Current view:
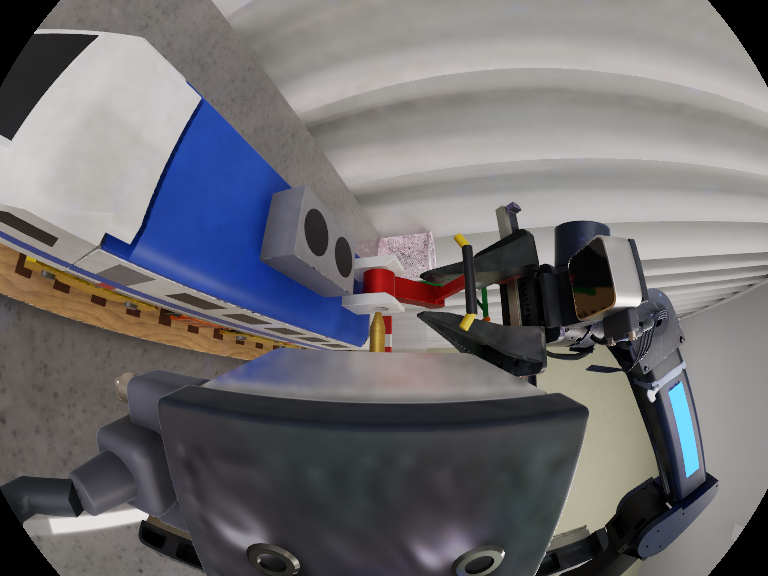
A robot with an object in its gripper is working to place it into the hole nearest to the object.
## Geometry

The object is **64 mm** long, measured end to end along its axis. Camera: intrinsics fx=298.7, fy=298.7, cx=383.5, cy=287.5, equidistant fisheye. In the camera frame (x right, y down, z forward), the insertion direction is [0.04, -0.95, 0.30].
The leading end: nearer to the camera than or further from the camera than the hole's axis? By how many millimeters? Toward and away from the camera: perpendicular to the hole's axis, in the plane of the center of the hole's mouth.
Hard to tell from this view: probably between 10.0 mm nearer and 0.0 mm. I'd look again from closer, or from another side.
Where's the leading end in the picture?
[378, 312]
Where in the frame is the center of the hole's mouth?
[378, 308]
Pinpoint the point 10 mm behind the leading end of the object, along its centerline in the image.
[377, 331]
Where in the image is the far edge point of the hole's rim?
[378, 310]
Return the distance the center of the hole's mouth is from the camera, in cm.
16.3 cm
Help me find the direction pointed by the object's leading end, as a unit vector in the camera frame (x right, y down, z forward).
[0.03, -0.96, 0.27]
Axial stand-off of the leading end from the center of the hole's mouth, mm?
3.0 mm
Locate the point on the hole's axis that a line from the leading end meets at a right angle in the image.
[378, 314]
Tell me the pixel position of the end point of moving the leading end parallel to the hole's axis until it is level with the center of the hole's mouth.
[378, 307]
